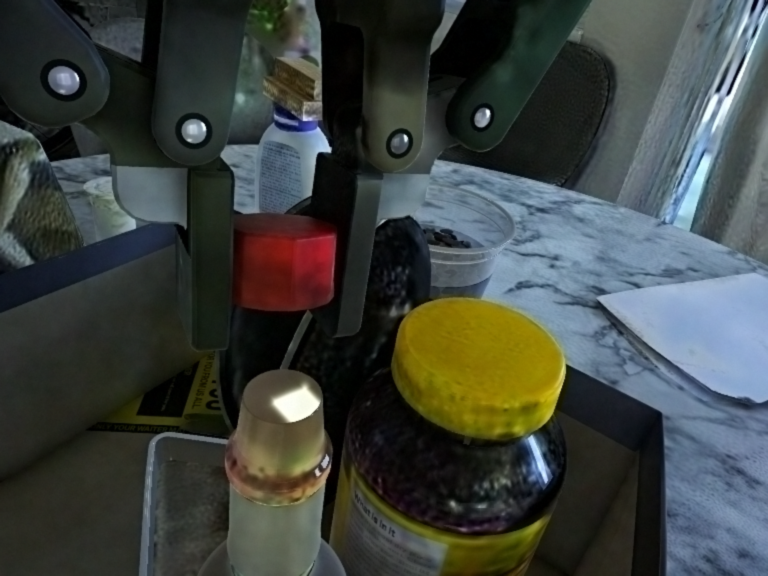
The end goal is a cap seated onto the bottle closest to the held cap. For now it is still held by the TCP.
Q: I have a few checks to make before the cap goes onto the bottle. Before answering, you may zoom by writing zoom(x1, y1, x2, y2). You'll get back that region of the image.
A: zoom(110, 120, 450, 460)
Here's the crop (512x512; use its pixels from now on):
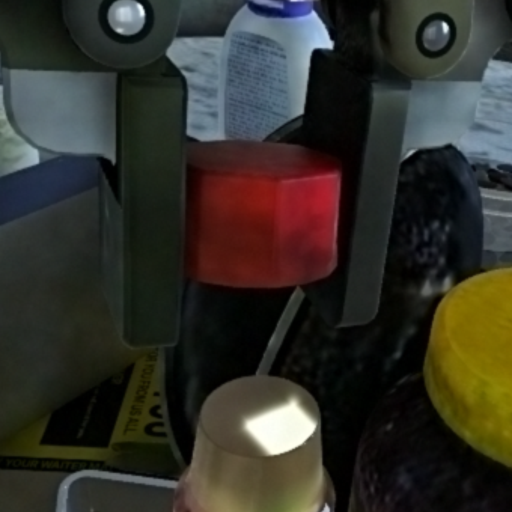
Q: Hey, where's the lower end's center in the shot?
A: [250, 258]
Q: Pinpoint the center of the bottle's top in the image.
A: [260, 413]
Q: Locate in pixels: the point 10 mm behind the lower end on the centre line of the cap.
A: [253, 189]
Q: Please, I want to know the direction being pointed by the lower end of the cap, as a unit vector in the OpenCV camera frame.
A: [-0.09, 0.95, 0.29]
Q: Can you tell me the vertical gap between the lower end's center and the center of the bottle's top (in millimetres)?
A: 25 mm
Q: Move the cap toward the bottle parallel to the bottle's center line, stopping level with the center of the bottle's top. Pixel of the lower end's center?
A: [245, 392]
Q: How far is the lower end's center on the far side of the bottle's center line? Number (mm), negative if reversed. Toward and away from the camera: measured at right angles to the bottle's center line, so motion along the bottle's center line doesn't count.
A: 5
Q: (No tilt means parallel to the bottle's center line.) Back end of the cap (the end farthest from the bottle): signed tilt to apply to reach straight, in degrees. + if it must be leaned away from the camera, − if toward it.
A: -15°
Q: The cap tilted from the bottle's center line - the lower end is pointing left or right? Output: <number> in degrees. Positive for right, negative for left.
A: 0
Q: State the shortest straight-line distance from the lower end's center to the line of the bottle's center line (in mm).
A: 5 mm
